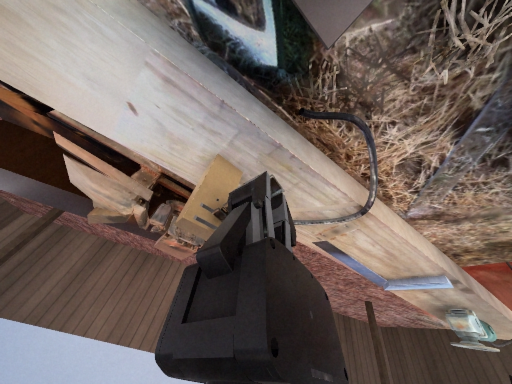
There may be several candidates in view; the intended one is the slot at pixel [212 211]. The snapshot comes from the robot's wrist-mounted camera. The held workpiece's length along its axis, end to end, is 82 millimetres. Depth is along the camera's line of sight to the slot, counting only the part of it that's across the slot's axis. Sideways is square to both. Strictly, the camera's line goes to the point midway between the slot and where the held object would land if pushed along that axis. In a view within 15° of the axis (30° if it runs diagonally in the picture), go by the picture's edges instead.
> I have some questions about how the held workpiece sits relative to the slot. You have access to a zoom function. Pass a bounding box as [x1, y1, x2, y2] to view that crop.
[160, 130, 300, 270]
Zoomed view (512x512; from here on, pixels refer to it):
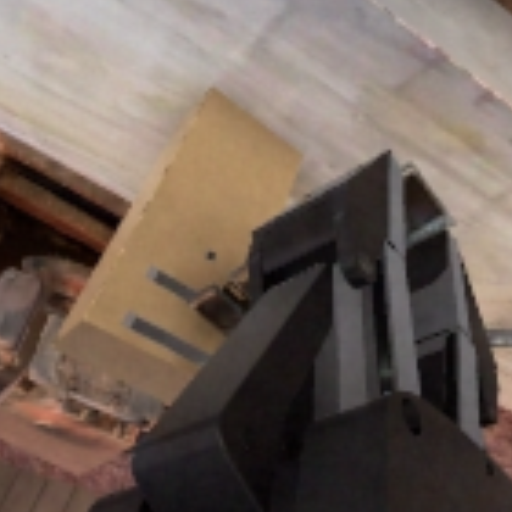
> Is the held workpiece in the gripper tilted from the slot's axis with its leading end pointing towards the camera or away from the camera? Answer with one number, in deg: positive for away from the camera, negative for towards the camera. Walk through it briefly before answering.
If it were straight, the held workpiece would be seen about 34° from end-on
It's seen about 58° from end-on
Its rear end leans 58 - 34 = 24° away from the camera, so its leading end points towards the camera
So: -24
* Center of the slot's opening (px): (193, 297)
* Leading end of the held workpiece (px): (215, 325)
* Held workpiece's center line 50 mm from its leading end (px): (343, 250)
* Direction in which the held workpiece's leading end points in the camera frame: [-0.82, 0.49, 0.29]
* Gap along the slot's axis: 3.5 mm
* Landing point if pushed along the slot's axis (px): (210, 328)
